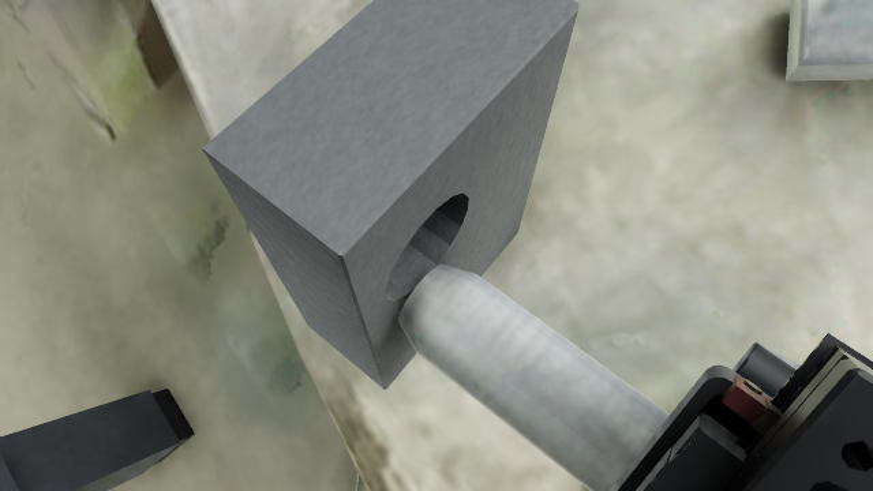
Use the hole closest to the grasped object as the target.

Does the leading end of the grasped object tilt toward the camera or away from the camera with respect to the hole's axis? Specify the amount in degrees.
0°
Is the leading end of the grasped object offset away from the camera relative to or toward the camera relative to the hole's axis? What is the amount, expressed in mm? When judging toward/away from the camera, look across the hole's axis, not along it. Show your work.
Leading end at (421, 293), hole at (428, 248)
Gap along the axis ≈ 1.2 mm
Pushed straight in, it lands at (418, 290)
Its miss has a component of 17.1 px away from the camera
Scale that way ≈ 1.11 px/mm
Offset = 17.1 / 1.11 = 15.4 mm
So: Away, 15.4 mm
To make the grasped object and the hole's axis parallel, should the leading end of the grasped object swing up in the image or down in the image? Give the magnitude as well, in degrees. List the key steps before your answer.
Leading end at (421, 293)
50 mm back along its center line: (594, 424)
If it were straight, that would be at (593, 425)
The difference has a component of 0.9 px up in the image
At about 4.47 px/mm, that's 0.9 / 4.47 = 0.2 mm
Its back end leans asin(0.2 / 50) = 0° that way
So: 0°
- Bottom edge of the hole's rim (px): (388, 301)
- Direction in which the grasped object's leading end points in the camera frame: [-0.78, -0.57, 0.27]
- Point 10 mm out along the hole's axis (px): (464, 274)
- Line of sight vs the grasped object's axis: 76°
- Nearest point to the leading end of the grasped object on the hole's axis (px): (433, 251)
